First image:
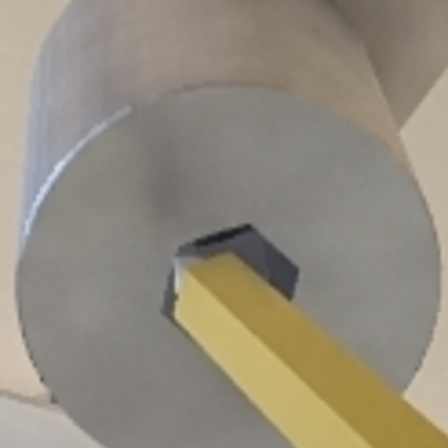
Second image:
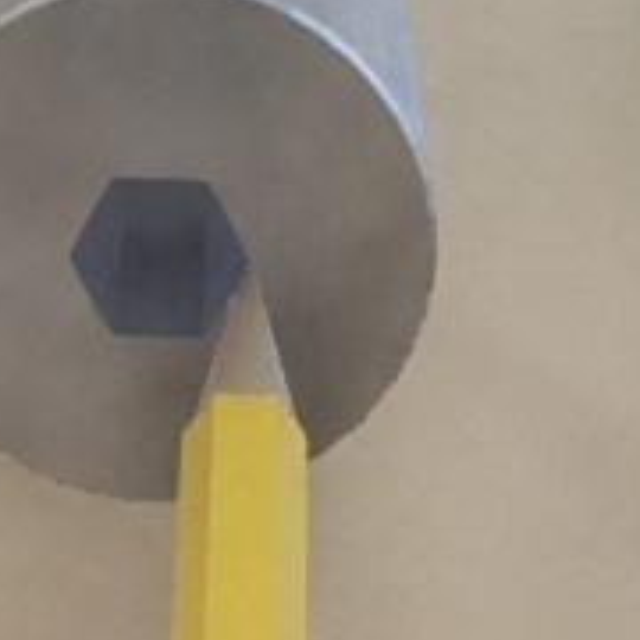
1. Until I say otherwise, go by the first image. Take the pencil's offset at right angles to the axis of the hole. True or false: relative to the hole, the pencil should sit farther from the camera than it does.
True

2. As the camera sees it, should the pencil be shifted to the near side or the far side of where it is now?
the far side

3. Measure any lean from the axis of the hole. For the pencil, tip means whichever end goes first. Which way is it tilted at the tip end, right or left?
left

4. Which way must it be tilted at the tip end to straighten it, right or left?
right

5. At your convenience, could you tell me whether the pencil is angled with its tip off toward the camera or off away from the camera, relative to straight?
Away

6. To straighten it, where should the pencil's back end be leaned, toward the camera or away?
It should be leaned away from the camera.

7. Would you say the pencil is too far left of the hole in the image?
Yes

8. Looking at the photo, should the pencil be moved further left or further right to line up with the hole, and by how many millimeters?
Further right, 4.1 mm
